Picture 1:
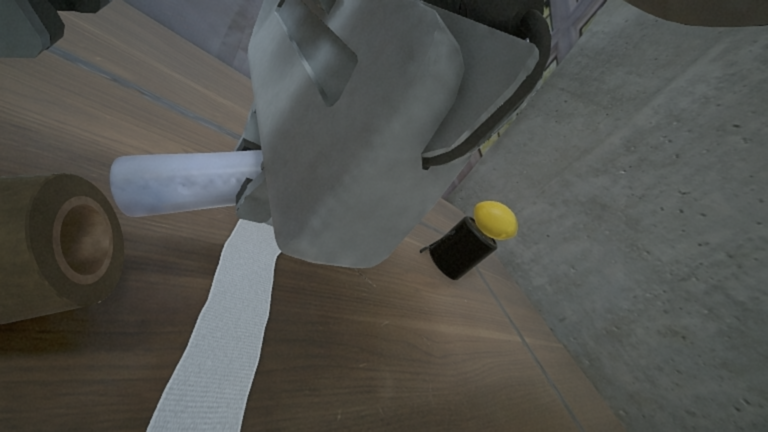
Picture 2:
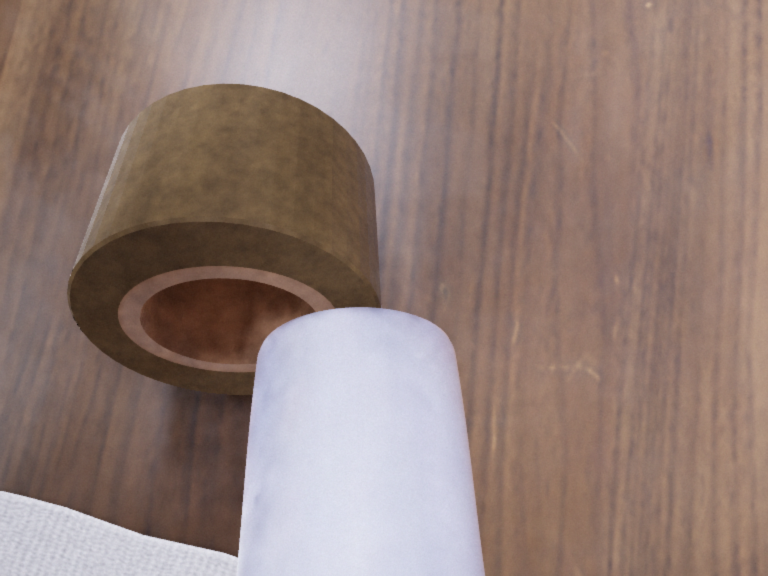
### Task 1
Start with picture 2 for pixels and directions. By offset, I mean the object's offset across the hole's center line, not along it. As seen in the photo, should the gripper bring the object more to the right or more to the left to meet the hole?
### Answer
It should bring it more to the left.
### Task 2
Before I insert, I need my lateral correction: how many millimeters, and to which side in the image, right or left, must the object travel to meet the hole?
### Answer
24.0 mm, left
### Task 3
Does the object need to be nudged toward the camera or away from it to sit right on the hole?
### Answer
Away from it
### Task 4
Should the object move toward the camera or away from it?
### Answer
away
